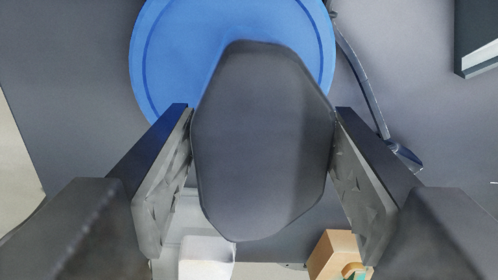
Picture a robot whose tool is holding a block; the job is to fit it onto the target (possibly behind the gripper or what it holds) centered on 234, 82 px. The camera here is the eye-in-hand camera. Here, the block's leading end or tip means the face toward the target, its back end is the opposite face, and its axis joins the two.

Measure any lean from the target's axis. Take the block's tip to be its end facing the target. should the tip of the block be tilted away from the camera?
no
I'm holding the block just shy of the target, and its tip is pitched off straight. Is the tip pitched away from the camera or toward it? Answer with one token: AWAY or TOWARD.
AWAY
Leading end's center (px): [252, 108]
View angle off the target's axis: 23.8°
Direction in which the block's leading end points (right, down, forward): [-0.07, -0.45, 0.89]
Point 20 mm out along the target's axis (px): [235, 103]
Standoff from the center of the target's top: 26 mm
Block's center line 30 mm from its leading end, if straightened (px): [261, 158]
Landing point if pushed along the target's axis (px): [247, 81]
